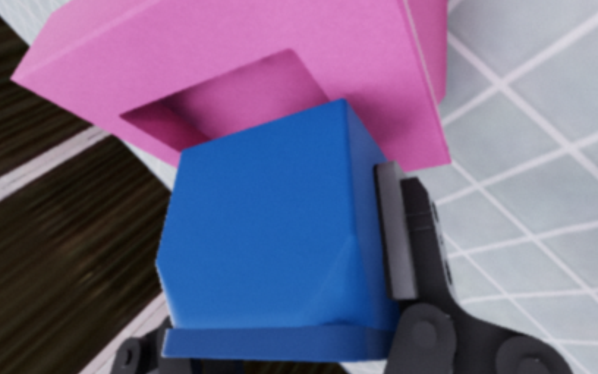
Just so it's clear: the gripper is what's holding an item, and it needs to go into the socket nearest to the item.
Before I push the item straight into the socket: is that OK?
Not yet. Move the item 0.0167 m to the left and 0.0094 m nearer to the camera. Then push it straight in.

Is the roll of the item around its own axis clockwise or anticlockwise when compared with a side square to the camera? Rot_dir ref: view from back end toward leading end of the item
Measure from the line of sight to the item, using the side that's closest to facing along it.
Anticlockwise

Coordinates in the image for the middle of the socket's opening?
[256, 139]

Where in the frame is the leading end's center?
[300, 166]

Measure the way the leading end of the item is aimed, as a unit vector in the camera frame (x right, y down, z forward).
[0.01, -0.85, 0.53]

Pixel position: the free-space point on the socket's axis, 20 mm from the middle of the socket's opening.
[251, 191]

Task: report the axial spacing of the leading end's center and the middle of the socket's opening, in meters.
0.0055 m

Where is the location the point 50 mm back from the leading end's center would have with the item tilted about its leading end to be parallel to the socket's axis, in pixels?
[297, 316]

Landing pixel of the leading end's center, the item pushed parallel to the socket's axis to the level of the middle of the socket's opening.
[300, 154]
